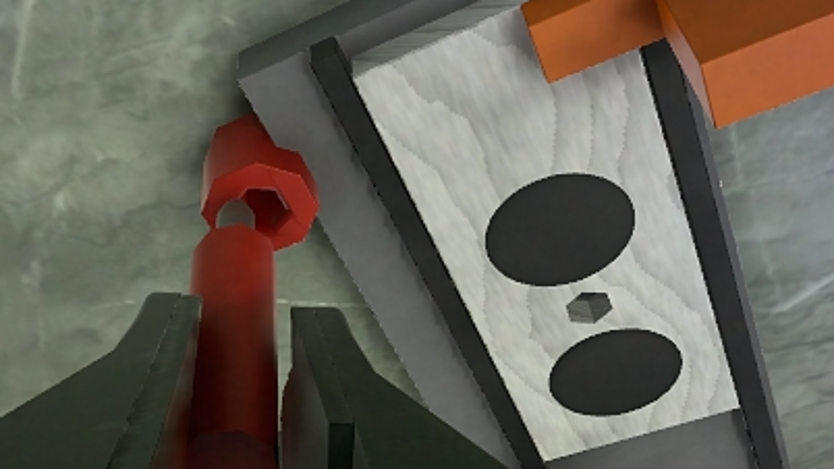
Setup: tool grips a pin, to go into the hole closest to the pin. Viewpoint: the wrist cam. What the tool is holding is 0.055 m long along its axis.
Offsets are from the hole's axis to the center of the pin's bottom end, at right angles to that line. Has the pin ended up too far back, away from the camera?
No

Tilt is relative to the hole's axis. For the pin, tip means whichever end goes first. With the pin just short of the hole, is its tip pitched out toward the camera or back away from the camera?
Back away from the camera

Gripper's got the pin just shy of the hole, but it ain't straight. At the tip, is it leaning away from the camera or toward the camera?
Away

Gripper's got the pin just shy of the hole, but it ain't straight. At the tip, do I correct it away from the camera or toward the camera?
Toward

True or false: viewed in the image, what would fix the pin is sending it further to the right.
True

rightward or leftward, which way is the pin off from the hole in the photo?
leftward

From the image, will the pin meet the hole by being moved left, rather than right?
No
